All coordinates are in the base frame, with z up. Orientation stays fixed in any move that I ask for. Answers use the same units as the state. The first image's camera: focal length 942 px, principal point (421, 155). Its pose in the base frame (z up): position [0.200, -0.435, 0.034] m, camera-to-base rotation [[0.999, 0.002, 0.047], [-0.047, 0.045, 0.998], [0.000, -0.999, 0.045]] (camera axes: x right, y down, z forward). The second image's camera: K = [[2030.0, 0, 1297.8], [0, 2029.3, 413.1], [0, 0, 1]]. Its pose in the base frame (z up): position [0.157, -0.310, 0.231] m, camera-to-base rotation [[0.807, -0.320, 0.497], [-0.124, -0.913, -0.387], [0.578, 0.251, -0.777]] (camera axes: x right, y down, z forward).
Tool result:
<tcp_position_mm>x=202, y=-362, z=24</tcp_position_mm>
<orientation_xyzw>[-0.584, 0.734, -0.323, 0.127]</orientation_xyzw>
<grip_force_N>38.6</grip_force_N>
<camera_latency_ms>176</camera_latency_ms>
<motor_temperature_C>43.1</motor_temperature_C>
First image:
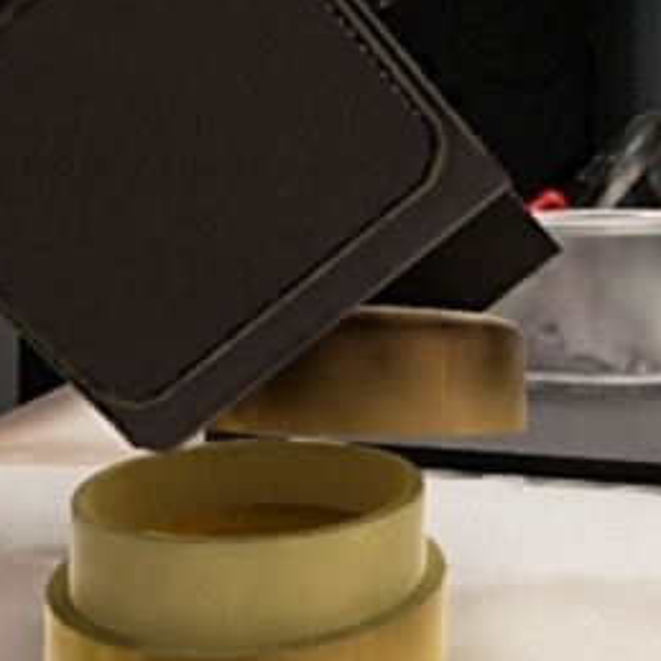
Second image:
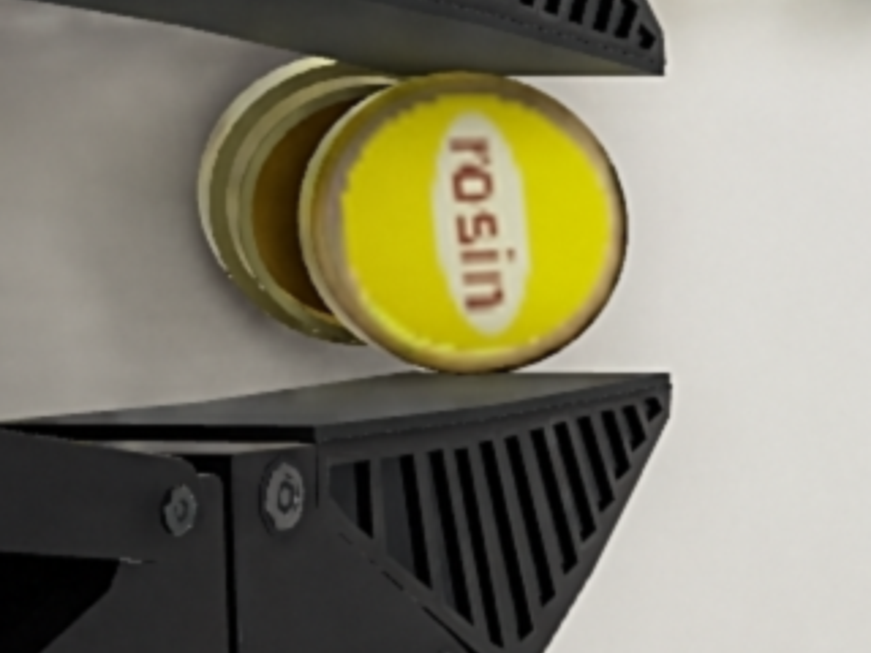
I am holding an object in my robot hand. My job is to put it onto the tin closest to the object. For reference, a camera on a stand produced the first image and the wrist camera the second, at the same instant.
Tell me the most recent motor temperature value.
43.1 C
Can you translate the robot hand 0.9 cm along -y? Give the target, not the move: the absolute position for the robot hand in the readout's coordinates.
x=202, y=-371, z=24
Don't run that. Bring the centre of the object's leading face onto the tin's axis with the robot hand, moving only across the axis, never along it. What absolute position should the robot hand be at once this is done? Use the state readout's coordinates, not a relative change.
x=196, y=-360, z=24
